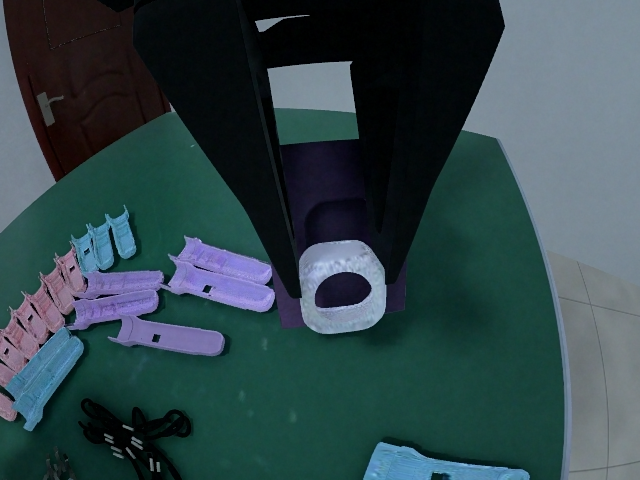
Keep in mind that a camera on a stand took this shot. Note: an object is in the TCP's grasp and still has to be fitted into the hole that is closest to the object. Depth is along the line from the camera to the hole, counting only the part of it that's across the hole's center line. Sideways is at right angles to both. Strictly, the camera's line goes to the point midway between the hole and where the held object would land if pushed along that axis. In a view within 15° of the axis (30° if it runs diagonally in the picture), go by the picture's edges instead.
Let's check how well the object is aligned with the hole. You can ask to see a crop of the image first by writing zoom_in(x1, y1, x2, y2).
zoom_in(230, 160, 420, 350)
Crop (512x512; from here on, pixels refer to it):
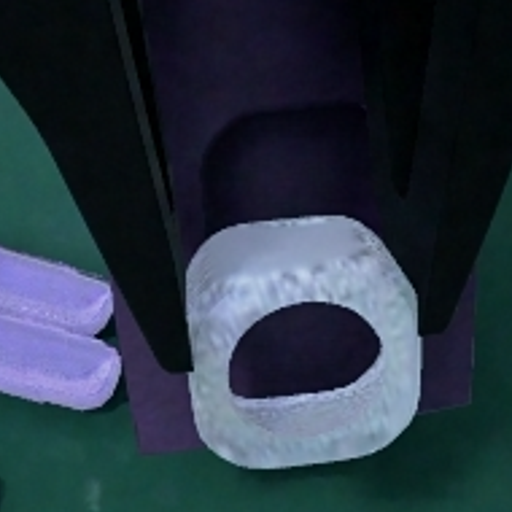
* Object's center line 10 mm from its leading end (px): (302, 353)
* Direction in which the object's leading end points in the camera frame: [-0.06, -0.31, 0.95]
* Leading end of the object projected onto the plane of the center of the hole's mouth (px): (271, 272)
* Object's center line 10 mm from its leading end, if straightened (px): (307, 351)

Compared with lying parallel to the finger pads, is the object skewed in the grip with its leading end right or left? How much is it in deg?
1 deg right

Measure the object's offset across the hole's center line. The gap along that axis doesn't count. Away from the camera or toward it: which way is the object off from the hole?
away

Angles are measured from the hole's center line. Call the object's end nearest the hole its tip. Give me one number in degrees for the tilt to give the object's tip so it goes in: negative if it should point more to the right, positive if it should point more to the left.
+4°

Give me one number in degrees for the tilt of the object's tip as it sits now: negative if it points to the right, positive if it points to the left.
-4°

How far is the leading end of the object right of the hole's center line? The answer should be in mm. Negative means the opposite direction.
-9.0
